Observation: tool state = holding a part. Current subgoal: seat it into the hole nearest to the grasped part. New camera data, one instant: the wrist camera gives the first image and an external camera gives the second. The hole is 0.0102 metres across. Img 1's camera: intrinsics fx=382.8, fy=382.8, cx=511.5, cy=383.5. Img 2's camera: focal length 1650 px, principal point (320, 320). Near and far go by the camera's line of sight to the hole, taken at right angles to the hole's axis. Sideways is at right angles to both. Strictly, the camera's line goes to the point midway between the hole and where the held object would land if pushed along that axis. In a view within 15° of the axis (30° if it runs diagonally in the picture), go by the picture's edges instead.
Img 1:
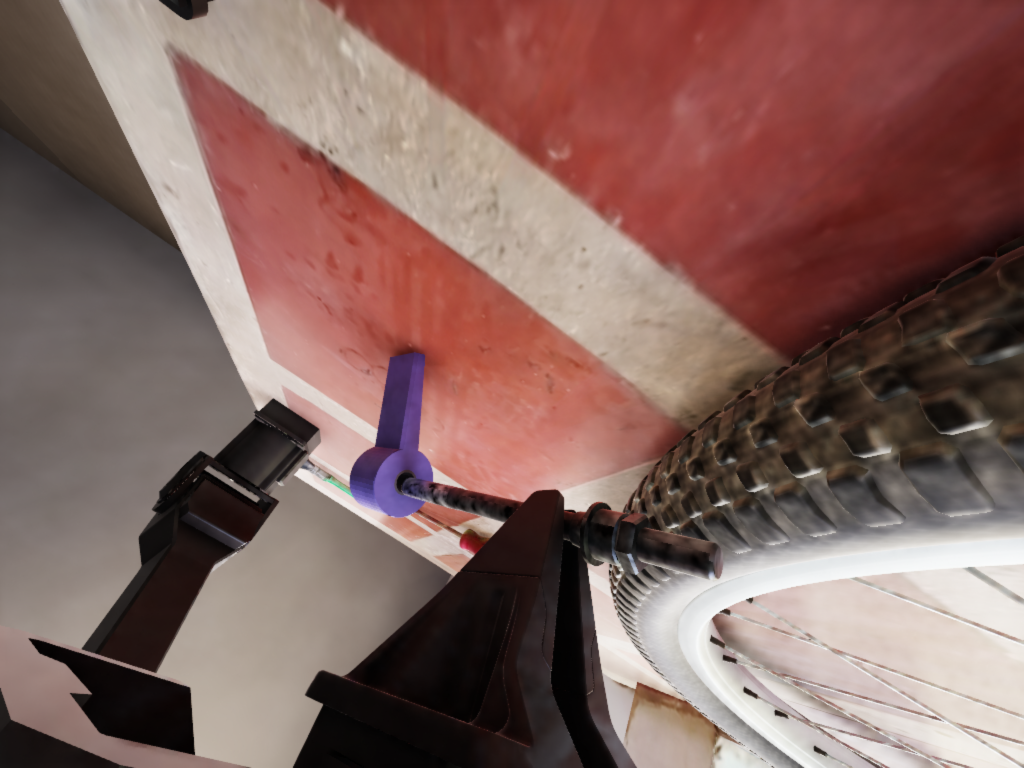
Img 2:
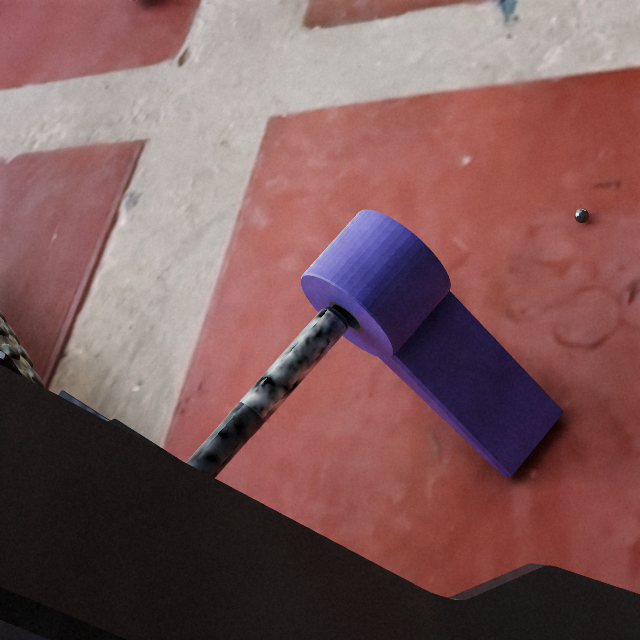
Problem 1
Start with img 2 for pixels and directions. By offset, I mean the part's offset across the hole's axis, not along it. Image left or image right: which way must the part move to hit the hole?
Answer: Image right
